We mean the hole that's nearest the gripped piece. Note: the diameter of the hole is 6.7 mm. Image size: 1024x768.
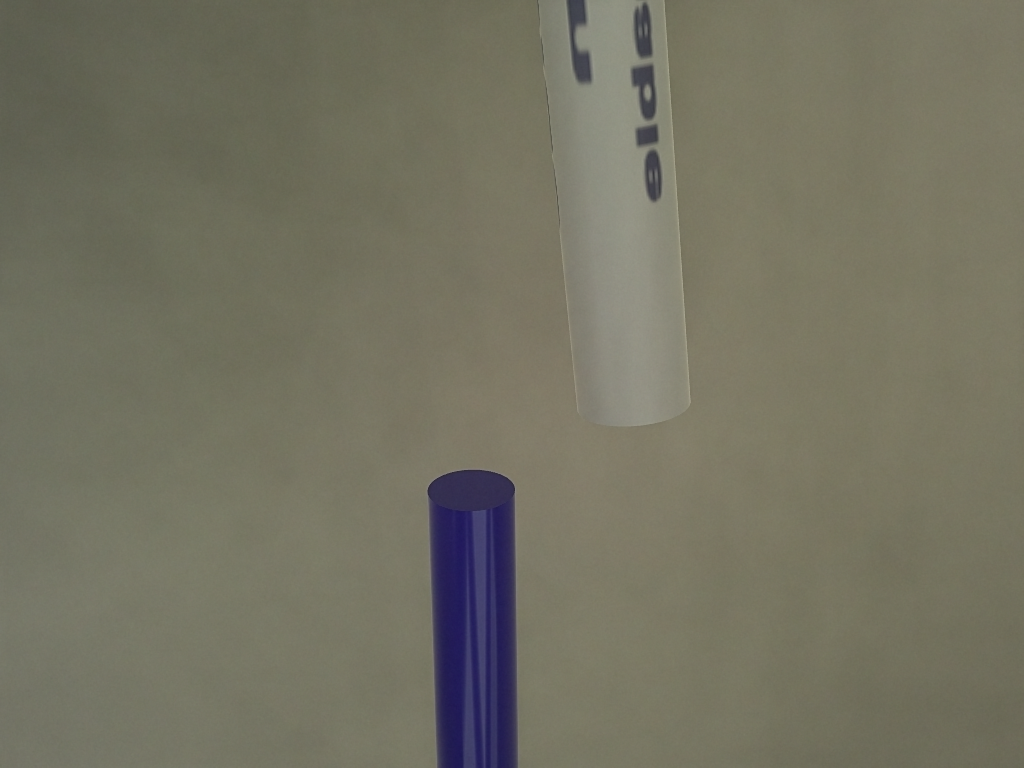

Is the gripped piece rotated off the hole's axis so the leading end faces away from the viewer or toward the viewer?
toward

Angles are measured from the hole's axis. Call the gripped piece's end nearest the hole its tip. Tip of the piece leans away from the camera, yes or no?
No

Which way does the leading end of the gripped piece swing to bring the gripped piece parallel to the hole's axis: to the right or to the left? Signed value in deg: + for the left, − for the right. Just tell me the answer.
+6

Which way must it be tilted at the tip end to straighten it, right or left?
left

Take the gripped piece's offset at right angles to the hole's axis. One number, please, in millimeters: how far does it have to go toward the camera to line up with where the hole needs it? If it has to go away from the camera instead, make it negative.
-6.5 mm

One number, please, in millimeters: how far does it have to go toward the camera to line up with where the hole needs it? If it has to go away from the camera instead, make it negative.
-6.5 mm

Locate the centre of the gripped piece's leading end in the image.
(471, 489)

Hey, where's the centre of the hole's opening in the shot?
(633, 404)

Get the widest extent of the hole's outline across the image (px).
94

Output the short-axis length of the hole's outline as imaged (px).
34

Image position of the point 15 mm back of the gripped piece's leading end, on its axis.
(475, 670)

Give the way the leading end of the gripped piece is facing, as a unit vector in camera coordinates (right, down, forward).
[-0.01, -0.92, -0.39]

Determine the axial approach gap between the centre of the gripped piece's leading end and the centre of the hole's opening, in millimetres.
2.4

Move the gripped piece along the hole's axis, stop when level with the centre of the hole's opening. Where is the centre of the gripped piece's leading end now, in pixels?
(466, 457)

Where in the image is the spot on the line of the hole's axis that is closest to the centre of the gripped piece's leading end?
(636, 435)

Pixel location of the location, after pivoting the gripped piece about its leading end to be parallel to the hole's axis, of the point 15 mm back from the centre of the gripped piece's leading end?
(496, 677)
